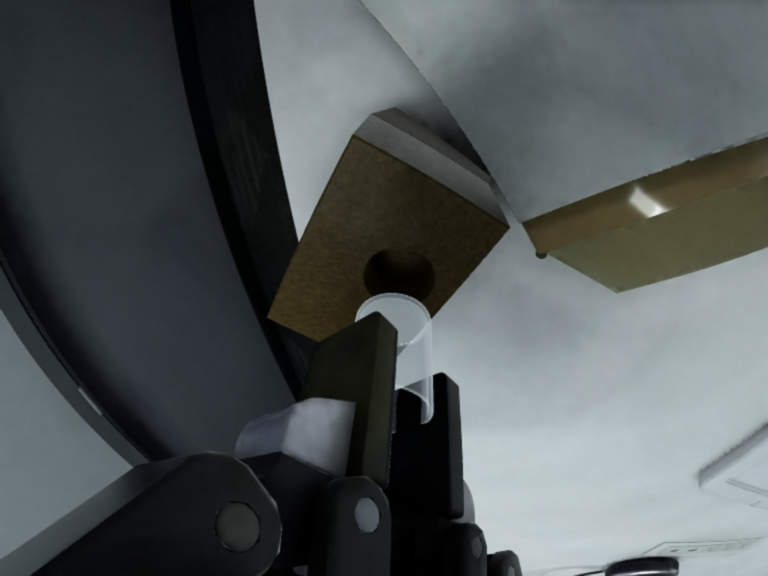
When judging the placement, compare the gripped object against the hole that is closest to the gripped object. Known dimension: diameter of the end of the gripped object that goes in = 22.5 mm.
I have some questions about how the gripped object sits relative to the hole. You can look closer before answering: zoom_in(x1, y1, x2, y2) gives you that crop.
zoom_in(330, 220, 510, 400)
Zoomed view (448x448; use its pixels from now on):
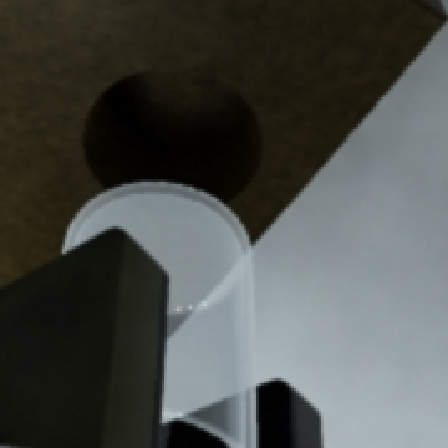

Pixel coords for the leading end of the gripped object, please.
(158, 250)

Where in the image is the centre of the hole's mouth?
(172, 146)

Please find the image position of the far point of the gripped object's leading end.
(152, 312)

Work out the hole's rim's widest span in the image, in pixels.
180 px

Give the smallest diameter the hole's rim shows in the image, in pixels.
147 px

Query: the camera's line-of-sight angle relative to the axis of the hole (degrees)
36 deg

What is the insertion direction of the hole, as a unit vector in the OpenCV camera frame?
[0.09, -0.60, 0.79]

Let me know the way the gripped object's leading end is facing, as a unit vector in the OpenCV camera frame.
[0.09, -0.61, 0.78]

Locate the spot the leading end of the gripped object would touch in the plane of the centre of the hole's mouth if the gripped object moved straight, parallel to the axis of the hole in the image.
(170, 133)

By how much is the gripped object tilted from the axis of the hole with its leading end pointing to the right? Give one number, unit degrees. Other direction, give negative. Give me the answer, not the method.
0

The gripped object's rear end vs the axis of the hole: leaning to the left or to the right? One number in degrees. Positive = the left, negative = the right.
0

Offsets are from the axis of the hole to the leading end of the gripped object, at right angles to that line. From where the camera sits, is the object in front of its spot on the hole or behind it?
in front

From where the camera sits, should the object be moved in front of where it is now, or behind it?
behind
